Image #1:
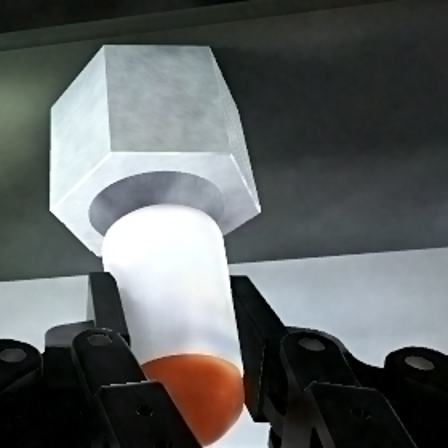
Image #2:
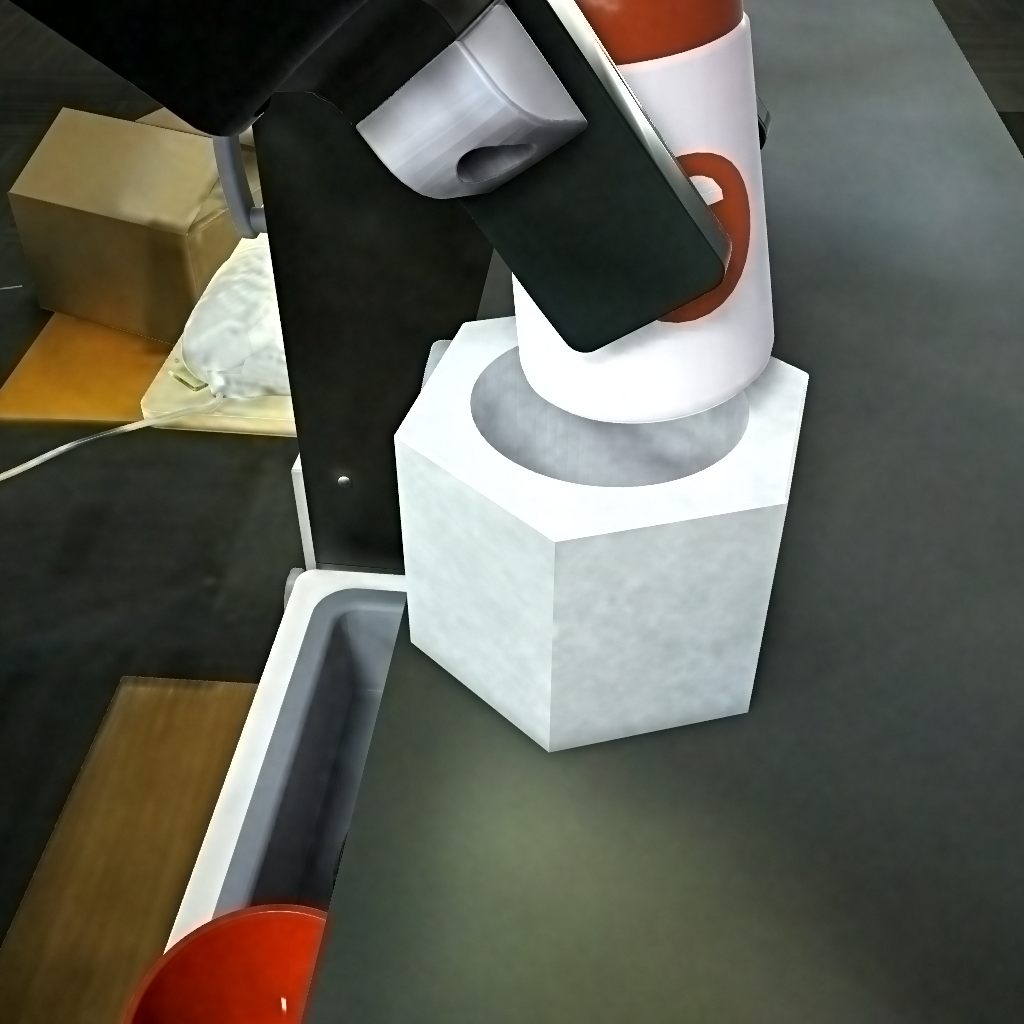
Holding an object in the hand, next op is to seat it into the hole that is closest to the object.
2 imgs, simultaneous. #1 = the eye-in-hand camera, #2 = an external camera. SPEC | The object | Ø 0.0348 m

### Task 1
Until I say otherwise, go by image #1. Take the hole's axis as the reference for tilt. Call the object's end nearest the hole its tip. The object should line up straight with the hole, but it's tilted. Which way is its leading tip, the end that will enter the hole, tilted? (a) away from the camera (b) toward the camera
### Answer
a
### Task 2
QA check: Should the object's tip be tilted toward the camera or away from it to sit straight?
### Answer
The tip should be tilted 8° toward the camera.
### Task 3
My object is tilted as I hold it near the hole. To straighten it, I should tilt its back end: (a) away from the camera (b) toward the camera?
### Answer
a
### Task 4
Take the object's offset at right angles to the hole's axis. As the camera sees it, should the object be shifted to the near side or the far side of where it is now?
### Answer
the near side
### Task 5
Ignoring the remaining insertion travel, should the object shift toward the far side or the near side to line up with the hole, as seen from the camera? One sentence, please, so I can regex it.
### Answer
It should shift toward the near side.
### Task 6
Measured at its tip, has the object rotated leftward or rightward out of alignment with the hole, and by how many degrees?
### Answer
Leftward, 2°
